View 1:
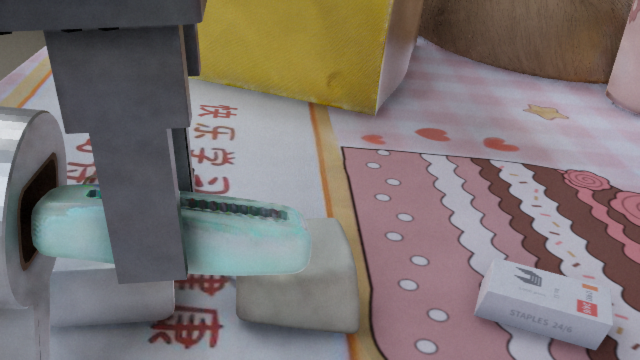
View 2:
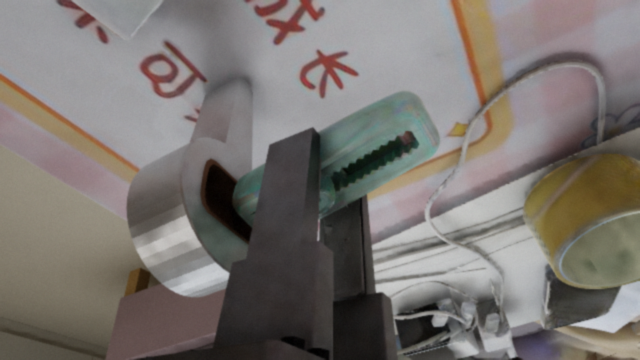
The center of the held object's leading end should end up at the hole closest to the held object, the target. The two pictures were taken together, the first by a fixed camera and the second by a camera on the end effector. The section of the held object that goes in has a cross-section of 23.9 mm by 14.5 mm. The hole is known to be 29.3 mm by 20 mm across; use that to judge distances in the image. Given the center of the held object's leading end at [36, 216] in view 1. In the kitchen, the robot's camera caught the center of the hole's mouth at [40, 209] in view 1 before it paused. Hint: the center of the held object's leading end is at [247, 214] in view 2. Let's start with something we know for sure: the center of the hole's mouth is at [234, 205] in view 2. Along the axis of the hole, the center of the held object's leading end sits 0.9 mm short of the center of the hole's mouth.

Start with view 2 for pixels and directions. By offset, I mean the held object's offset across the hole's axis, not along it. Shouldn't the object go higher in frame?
Yes

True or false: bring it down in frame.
False

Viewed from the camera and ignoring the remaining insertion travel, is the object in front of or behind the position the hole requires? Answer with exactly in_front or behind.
behind

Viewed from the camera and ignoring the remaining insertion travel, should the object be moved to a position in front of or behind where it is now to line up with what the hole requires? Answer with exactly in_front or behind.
in_front

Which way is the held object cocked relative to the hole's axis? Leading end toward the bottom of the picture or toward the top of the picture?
down

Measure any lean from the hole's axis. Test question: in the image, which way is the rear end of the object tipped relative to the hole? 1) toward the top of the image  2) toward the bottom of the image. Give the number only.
1

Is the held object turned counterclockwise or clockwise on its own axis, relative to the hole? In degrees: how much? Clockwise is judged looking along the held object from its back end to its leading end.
clockwise, 8°

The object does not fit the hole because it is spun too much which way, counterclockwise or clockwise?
clockwise

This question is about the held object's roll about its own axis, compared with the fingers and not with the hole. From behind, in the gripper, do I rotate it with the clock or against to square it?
against

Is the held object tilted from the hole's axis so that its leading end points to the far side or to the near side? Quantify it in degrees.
far side, 1°
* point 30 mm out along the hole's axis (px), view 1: [157, 218]
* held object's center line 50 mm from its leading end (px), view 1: [235, 234]
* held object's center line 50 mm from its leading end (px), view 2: [371, 147]
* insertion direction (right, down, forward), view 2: [-0.88, 0.37, 0.30]
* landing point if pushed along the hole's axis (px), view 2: [245, 215]
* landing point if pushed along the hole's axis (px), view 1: [32, 216]

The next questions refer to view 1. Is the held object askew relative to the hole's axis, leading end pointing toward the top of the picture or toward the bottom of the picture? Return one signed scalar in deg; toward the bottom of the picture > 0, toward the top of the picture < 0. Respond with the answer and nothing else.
-1

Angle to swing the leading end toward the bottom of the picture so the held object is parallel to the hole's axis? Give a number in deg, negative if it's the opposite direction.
+1

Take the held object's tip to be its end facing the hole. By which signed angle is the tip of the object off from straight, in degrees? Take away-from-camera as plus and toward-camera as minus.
-5°

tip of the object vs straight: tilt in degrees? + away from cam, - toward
-5°
